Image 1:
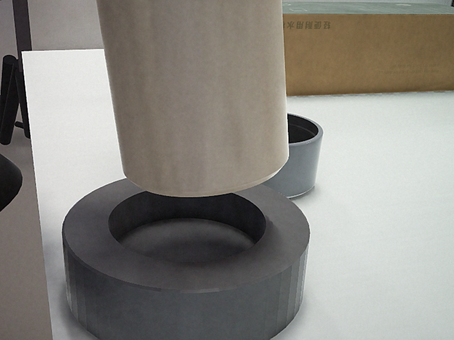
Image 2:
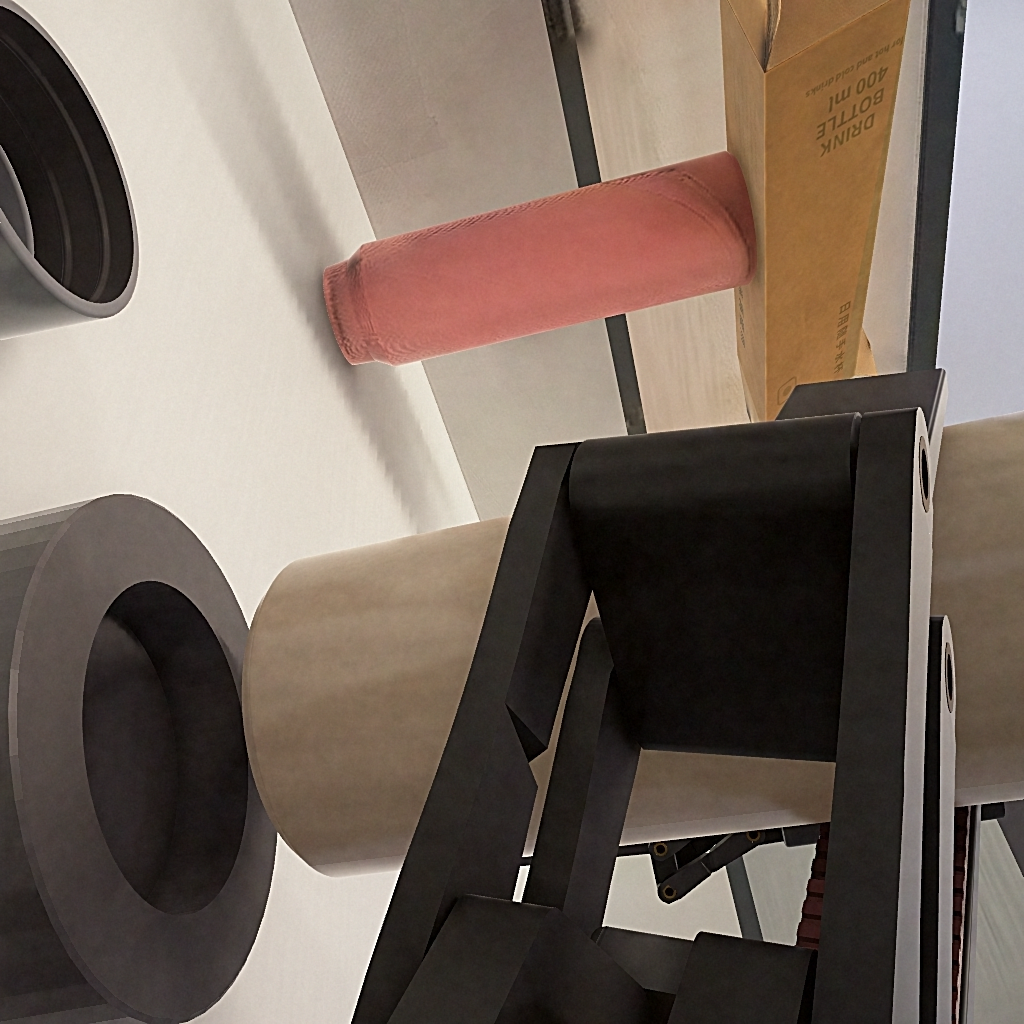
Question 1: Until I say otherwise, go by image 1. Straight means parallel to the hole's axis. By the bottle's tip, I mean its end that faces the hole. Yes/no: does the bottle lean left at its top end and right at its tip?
yes
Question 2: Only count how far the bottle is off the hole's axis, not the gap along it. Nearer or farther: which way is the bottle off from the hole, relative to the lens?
Nearer
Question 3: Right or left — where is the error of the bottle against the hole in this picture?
Right
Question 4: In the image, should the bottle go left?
Yes
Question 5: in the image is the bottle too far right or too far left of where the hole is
too far right
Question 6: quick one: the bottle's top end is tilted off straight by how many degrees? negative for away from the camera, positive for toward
-3°
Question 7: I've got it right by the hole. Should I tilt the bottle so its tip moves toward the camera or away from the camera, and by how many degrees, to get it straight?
Tip away from the camera, 3°
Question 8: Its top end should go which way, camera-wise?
Toward the camera.
